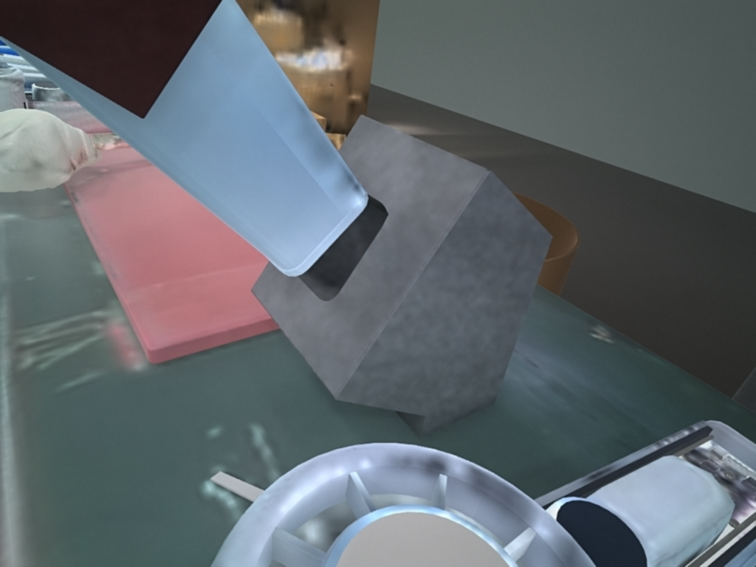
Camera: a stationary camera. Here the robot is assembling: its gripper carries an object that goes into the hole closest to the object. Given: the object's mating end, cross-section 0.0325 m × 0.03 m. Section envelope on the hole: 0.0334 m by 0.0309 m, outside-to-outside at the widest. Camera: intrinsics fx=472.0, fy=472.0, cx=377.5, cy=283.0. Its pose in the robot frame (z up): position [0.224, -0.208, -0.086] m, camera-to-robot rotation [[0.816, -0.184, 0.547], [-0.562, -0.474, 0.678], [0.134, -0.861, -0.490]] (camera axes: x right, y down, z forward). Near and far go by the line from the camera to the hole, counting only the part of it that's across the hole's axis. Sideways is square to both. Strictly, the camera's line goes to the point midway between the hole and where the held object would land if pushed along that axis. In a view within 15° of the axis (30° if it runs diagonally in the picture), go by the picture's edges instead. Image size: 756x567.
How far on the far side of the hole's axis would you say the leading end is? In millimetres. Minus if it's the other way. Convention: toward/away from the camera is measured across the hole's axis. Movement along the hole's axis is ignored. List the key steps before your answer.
Leading end at [306, 216], hole at [333, 237]
Gap along the axis ≈ 11.4 mm
Pushed straight in, it lands at [333, 231]
Its miss has a component of 3.2 px to the far side
Scale that way ≈ 2.08 px/mm
Offset = 3.2 / 2.08 = 1.5 mm
Answer: 1.5
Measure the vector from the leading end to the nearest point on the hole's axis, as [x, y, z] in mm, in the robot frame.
[-0.8, -1.7, -1.3]
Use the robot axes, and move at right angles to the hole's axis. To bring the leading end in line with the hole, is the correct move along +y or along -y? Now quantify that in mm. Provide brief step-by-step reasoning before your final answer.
Move toward the bottom of the picture ≈ 1.7 mm, along [-0.53, -0.11, -0.84]
Move to the far side ≈ -1.5 mm, along [-0.06, 0.99, -0.10]
y: 1.7 × -0.11 + -1.5 × 0.99 = -1.7 mm
Answer: -y, 1.7 mm
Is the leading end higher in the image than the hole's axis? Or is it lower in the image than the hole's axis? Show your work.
Leading end at [306, 216], hole at [333, 237]
Gap along the axis ≈ 11.4 mm
Pushed straight in, it lands at [333, 231]
Its miss has a component of 5.7 px toward the top of the picture
Scale that way ≈ 3.28 px/mm
Offset = 5.7 / 3.28 = 1.7 mm
Answer: higher
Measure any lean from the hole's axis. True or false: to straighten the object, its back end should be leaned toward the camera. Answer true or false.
false
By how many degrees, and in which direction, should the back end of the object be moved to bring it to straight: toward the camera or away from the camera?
11°, away from the camera
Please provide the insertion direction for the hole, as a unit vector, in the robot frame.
[0.85, 0.00, -0.53]
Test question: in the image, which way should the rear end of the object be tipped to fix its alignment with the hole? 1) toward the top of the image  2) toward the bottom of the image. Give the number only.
2
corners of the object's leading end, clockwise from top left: [315, 155], [377, 197], [295, 285], [242, 232]
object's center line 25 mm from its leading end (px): [255, 161]
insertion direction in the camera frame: [0.62, 0.30, 0.72]
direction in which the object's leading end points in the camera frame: [0.37, 0.42, 0.83]
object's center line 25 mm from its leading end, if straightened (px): [233, 175]
